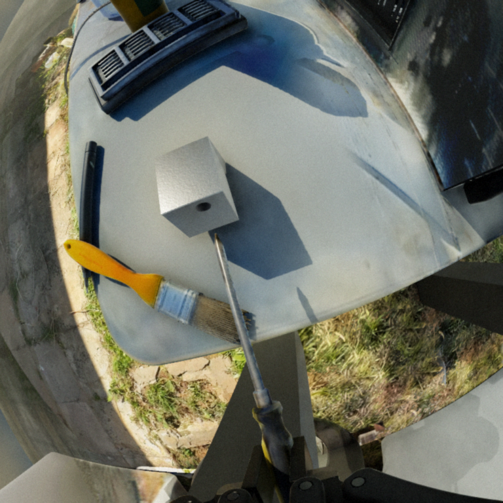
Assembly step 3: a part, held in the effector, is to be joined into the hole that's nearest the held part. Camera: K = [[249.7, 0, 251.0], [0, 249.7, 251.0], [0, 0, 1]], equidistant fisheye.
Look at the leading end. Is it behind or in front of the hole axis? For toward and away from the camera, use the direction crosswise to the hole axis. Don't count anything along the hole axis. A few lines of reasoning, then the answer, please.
Leading end at x=215, y=233, hole at x=203, y=207
Gap along the axis ≈ 16.3 mm
Pushed straight in, it lands at x=209, y=208
Its miss has a component of 2.6 px away from the viewer
Scale that way ≈ 0.89 px/mm
Offset = 2.6 / 0.89 = 2.9 mm
Answer: behind
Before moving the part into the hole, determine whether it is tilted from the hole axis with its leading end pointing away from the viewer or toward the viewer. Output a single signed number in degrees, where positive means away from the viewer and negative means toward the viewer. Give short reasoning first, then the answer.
If it were straight, the part would be seen about 66° from end-on
It's seen about 67° from end-on
Its rear end leans 67 - 66 = 1° away from the viewer, so its leading end points toward the viewer
Answer: -1
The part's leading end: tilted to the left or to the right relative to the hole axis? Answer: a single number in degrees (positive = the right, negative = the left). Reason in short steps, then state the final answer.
Leading end at x=215, y=233
50 mm back along its center line: x=239, y=325
If it were straight, that would be at x=240, y=324
The difference has a component of 1.0 px to the left
At about 2.04 px/mm, that's 1.0 / 2.04 = 0.5 mm
Its rear end leans asin(0.5 / 50) = 1° that way, so its leading end points to the right
Answer: 1
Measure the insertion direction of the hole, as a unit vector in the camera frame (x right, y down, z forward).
[-0.28, -0.91, 0.31]
